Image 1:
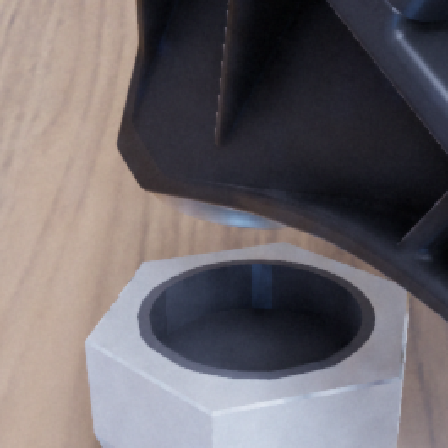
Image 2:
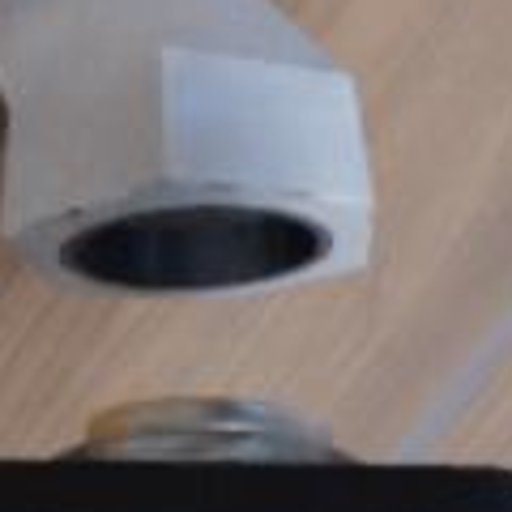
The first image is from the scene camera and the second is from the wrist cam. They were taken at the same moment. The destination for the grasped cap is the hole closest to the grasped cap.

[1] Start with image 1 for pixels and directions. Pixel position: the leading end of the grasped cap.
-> (245, 187)
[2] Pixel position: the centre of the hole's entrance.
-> (254, 312)
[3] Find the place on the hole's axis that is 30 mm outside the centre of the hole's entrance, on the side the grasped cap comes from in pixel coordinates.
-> (254, 180)
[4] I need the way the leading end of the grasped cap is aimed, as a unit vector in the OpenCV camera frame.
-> [-0.08, 0.90, 0.44]
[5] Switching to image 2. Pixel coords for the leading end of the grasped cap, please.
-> (210, 427)
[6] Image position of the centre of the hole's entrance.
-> (197, 253)
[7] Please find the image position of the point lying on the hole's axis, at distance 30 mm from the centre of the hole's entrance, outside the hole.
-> (206, 439)
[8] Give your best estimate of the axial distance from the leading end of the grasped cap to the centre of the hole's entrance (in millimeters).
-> 28.0
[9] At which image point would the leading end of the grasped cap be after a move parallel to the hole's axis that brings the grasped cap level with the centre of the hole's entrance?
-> (201, 256)
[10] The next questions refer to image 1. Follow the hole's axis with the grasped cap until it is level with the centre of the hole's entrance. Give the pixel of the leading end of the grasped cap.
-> (246, 309)
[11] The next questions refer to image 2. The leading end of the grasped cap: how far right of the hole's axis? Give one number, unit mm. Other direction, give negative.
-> 0.7
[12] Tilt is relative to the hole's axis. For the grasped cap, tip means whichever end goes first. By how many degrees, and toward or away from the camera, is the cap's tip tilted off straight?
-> 5 degrees, away from the camera.
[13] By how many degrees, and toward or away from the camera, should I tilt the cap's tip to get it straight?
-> 5 degrees, toward the camera.
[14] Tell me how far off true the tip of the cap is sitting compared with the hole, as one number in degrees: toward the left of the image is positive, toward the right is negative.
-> -4°
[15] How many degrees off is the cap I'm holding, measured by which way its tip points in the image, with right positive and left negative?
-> 4°
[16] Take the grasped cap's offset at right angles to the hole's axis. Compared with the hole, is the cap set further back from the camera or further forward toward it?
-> Further back
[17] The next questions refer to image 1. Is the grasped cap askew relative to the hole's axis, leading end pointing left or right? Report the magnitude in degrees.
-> 6 degrees left
